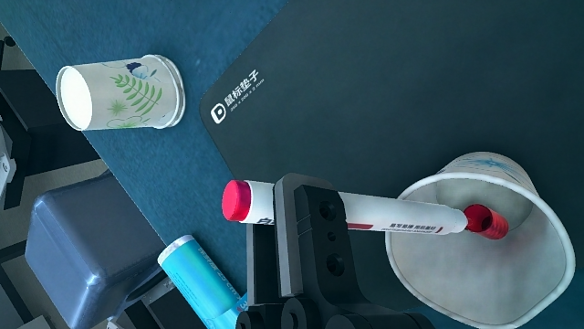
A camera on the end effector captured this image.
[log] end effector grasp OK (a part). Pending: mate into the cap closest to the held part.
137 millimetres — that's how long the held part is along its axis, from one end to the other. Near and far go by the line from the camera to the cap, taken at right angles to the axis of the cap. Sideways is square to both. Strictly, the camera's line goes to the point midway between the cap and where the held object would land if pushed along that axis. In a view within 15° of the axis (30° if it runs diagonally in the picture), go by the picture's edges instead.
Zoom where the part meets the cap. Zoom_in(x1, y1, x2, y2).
zoom_in(410, 170, 510, 270)
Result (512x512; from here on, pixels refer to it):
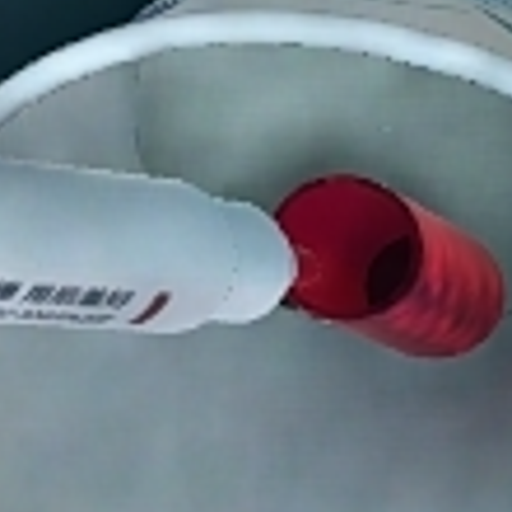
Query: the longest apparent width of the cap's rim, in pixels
138 px
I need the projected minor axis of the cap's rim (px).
127 px
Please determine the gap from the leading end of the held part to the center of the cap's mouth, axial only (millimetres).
7.3 mm
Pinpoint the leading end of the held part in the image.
(307, 268)
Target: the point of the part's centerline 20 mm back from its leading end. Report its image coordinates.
(191, 257)
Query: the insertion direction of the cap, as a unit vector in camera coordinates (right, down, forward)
[0.70, 0.27, 0.66]
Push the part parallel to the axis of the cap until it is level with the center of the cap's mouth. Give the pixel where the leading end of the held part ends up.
(331, 279)
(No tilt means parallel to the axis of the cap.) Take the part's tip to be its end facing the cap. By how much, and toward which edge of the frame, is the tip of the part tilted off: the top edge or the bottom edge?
11° toward the top edge
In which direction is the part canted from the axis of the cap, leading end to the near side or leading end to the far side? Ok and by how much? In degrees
Near side, 8°
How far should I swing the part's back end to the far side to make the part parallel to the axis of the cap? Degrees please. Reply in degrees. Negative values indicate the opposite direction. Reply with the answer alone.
-8
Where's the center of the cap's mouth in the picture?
(341, 246)
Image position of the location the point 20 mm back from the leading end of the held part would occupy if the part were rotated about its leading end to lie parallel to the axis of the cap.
(235, 234)
